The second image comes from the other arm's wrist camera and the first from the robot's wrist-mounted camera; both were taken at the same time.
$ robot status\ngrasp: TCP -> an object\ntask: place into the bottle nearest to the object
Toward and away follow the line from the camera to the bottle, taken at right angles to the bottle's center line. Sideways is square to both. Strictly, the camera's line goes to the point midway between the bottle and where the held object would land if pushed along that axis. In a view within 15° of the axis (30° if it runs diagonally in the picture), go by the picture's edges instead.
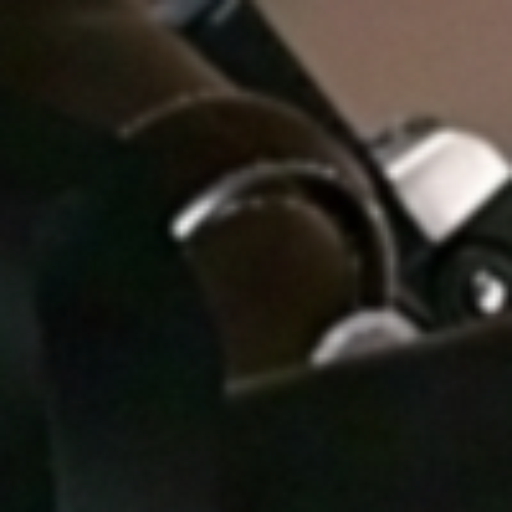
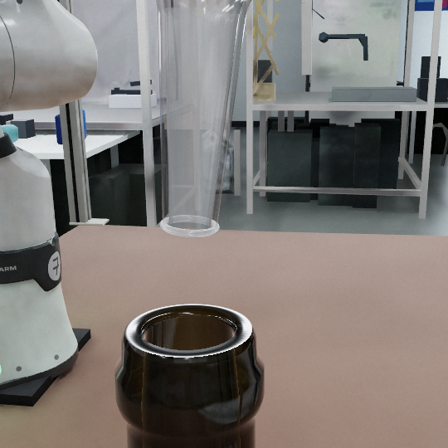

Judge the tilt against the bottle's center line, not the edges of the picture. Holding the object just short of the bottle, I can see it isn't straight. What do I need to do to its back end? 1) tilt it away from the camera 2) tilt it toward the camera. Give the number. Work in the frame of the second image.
1
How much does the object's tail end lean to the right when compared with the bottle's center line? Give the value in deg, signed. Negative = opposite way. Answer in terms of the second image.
5
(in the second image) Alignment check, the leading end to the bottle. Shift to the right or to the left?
Left
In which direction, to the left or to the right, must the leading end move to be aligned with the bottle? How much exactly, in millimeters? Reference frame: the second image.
Left, 1 mm
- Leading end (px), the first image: [363, 376]
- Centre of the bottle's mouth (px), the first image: [265, 300]
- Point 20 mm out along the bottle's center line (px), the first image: [346, 373]
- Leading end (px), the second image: [189, 229]
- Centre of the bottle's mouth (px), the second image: [189, 328]
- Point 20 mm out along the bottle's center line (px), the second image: [186, 240]
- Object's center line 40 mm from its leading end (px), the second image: [201, 26]
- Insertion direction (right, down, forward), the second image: [0.01, 0.96, 0.28]
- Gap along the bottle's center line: 22 mm
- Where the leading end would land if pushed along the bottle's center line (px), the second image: [192, 328]
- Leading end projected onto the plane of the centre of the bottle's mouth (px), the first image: [271, 295]
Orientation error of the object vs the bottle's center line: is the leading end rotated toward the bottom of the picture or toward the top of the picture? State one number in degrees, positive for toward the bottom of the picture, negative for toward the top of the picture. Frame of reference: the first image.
5
